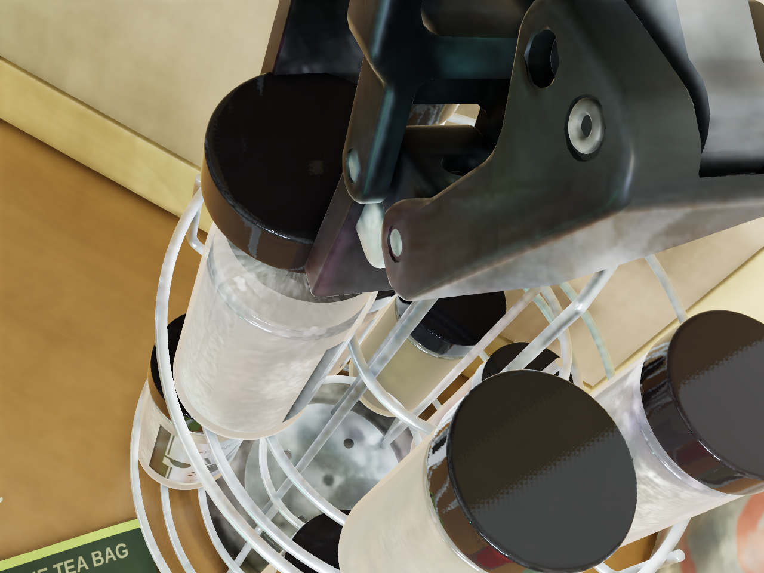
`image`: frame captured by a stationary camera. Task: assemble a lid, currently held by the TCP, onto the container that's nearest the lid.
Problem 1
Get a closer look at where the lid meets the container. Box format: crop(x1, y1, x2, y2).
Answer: crop(80, 80, 440, 440)
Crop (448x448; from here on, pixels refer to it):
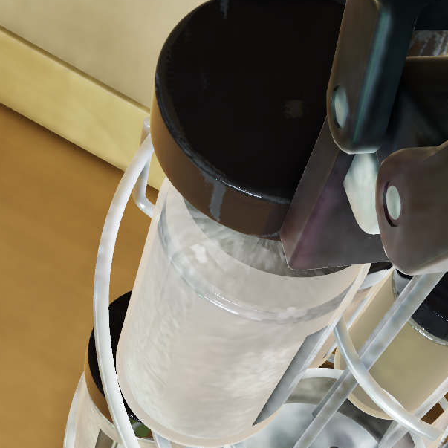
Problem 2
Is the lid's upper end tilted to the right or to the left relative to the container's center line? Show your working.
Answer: Lower end at (279, 130)
10 mm back along its center line: (289, 96)
If it were straight, that would be at (293, 97)
The difference has a component of 3.9 px to the left
At about 6.04 px/mm, that's 3.9 / 6.04 = 0.6 mm
Its upper end leans asin(0.6 / 10) = 3° that way, so its lower end points to the right
Answer: left
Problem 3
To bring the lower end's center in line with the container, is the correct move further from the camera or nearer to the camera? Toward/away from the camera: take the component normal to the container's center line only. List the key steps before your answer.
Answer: Lower end at (279, 130), container at (270, 219)
Gap along the axis ≈ 23.7 mm
Pushed straight on, it lands at (251, 200)
Its miss has a component of 9.7 px further from the camera
Scale that way ≈ 4.34 px/mm
Offset = 9.7 / 4.34 = 2.2 mm
Answer: nearer
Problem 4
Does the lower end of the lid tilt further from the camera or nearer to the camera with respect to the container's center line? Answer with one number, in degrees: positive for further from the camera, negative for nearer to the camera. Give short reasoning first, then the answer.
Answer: Lower end at (279, 130)
10 mm back along its center line: (289, 96)
If it were straight, that would be at (293, 97)
The difference has a component of 1.2 px nearer to the camera
At about 4.65 px/mm, that's 1.2 / 4.65 = 0.3 mm
Its upper end leans asin(0.3 / 10) = 2° that way, so its lower end points further from the camera
Answer: +2
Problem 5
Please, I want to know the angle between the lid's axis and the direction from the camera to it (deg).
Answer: 36°
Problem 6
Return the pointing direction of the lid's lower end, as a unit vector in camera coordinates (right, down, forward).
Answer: [-0.24, 0.47, 0.85]
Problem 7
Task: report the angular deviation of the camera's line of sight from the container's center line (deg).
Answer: 33°
